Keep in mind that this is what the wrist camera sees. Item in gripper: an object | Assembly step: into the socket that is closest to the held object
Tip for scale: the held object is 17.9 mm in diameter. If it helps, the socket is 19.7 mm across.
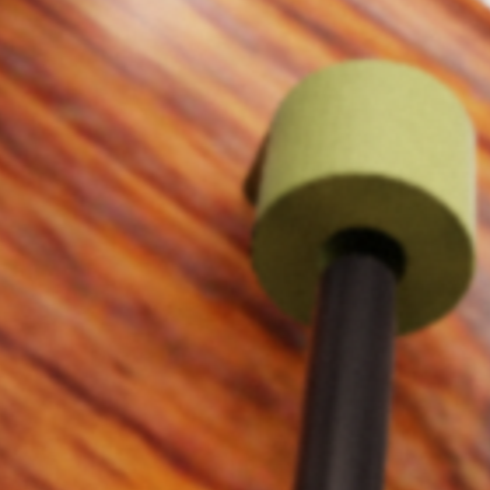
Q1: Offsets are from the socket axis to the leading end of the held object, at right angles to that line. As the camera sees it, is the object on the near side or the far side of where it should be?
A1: the near side
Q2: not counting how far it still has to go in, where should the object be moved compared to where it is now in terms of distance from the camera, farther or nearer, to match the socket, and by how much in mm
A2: farther, 2.9 mm
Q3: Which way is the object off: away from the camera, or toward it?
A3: toward
